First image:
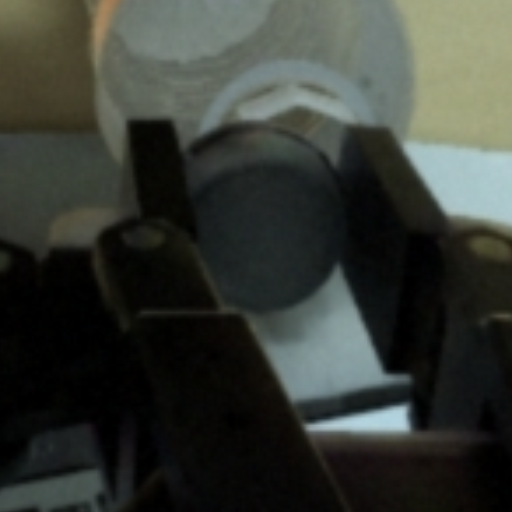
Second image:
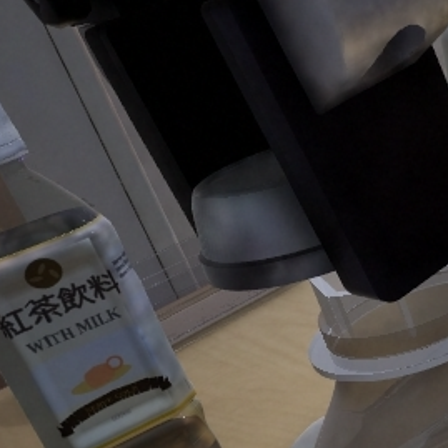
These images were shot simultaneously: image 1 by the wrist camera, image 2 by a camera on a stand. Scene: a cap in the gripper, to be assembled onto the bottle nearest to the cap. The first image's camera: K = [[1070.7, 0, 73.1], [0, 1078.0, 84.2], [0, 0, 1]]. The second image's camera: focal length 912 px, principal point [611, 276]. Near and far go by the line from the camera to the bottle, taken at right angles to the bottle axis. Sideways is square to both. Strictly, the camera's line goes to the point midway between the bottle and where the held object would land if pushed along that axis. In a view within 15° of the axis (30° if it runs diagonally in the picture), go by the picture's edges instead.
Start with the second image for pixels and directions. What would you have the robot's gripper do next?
Shift the cap 8.9 mm right and 4.3 mm closer to the camera. Then slide it straight on.
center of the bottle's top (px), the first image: [298, 169]
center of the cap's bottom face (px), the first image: [250, 210]
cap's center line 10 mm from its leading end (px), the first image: [261, 234]
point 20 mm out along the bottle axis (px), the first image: [326, 217]
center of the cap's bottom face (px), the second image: [321, 240]
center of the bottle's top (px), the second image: [399, 253]
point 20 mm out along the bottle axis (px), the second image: [347, 110]
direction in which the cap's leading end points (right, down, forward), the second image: [0.22, 0.89, 0.39]
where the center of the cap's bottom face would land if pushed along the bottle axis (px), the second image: [332, 267]
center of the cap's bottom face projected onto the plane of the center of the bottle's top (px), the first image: [246, 200]
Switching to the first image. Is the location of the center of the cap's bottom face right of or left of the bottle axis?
left
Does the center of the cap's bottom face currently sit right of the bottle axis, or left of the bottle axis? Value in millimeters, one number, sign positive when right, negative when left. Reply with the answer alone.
-9.8
